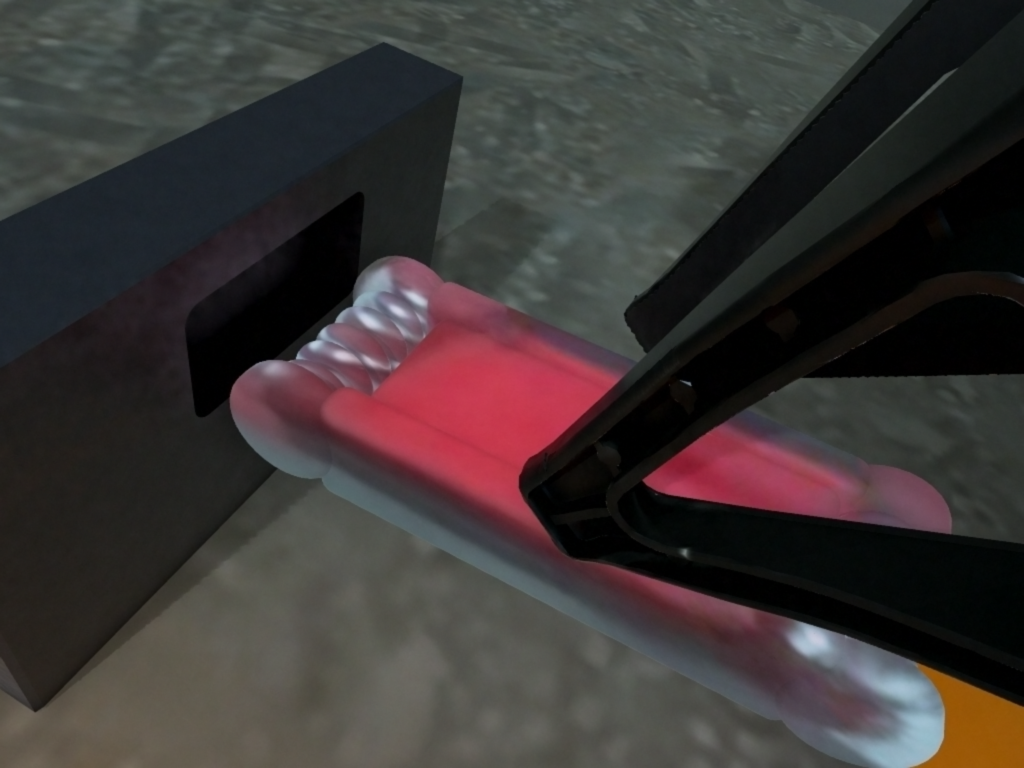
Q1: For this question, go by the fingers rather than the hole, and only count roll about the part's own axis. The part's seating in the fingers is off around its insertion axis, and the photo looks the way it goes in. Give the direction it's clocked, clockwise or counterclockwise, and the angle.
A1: counterclockwise, 4.0°
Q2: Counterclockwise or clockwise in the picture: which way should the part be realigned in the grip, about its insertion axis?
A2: clockwise
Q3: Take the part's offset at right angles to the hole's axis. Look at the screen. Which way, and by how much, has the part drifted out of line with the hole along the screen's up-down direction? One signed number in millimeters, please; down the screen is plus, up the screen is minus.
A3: +4.4 mm
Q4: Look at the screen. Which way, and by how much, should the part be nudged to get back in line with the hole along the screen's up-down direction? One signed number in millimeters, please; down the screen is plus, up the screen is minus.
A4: -4.4 mm
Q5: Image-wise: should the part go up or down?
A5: Up
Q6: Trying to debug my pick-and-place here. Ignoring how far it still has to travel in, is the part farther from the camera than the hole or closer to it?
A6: Farther
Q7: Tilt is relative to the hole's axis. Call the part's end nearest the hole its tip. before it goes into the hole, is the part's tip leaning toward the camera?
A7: no
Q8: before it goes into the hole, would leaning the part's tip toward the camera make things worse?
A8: no
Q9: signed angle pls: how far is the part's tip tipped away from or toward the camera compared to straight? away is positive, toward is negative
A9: +2.9°
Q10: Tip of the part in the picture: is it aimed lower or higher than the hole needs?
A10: lower
